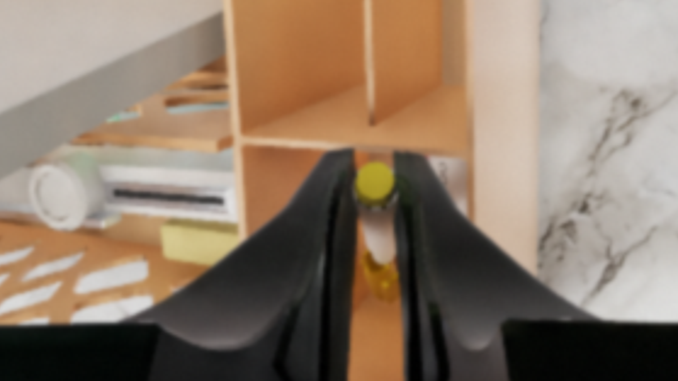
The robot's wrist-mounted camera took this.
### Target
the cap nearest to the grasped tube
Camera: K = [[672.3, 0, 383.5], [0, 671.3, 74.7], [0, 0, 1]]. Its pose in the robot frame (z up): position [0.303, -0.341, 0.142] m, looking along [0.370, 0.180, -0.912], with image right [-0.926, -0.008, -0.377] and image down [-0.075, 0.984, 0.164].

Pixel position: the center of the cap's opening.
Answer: (376, 259)
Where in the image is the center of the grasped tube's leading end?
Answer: (383, 252)
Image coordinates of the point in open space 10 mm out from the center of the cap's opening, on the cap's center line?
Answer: (373, 248)
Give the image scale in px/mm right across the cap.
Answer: 3.0
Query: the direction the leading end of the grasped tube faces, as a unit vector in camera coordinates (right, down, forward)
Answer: [0.02, 0.38, 0.92]
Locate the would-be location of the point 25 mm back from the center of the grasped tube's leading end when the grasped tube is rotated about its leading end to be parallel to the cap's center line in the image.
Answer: (376, 221)
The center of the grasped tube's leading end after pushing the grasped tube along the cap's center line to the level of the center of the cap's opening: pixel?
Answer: (385, 257)
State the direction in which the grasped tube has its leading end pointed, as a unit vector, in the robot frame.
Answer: [0.30, 0.54, -0.79]
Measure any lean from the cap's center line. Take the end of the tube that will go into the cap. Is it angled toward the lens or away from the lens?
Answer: Away from the lens
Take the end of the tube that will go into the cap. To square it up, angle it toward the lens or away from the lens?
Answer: Toward the lens
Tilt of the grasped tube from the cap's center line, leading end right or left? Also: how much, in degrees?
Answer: 1° left
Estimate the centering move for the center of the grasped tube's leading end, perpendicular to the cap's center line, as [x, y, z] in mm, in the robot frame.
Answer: [2.5, 0.5, 1.1]
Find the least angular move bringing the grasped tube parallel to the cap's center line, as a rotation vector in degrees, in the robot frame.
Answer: [11, 4, 7]
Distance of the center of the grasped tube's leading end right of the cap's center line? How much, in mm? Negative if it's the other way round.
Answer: 2.7
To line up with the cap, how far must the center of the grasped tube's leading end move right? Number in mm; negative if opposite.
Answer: -2.7
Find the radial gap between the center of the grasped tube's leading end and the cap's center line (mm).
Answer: 2.8
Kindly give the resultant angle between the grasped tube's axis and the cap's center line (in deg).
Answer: 14
